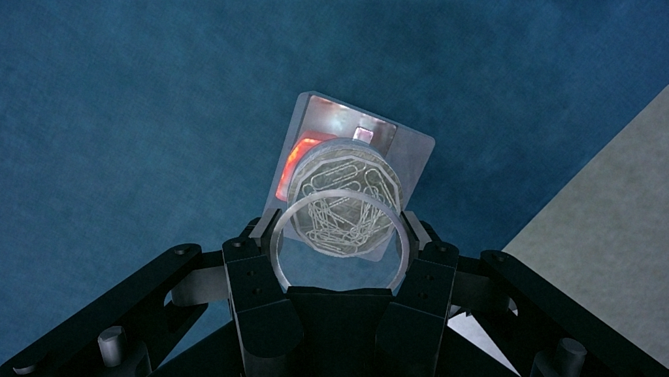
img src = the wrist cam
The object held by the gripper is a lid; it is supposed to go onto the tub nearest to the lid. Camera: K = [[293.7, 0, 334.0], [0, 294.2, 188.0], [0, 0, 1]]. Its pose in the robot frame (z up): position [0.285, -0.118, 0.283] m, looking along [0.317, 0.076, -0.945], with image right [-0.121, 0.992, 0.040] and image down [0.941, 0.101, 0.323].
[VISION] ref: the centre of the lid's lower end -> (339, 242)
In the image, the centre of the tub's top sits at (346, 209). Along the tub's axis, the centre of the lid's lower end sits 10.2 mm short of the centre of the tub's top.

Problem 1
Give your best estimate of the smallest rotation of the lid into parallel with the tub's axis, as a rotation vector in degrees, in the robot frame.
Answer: [-3, -1, 0]
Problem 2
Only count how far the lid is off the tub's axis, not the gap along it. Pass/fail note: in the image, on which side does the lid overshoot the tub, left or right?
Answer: Left
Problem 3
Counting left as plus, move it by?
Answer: -5.7 mm
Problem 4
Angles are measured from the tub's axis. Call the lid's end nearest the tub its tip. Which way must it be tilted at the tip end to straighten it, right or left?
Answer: left
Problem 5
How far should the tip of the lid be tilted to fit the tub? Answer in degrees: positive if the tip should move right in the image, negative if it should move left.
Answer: -3°
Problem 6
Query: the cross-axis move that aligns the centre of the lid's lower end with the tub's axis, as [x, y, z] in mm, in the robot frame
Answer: [-12.8, 2.4, 0.0]
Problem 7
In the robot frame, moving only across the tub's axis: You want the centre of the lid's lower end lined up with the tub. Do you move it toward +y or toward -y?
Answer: +y
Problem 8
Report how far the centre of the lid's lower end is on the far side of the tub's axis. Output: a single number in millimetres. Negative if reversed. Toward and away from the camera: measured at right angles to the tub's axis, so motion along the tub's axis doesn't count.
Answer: 11.7
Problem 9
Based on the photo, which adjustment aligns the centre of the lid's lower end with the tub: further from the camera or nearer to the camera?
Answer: Nearer
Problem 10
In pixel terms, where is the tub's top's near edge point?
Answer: (338, 156)
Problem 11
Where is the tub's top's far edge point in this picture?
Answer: (353, 257)
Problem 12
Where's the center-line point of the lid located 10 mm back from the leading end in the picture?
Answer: (339, 253)
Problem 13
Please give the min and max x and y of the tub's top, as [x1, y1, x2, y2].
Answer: [291, 155, 400, 257]
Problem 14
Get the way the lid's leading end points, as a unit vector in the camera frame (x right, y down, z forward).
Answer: [0.02, -0.33, 0.95]
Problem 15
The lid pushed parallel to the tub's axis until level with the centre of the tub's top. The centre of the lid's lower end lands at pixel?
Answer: (338, 232)
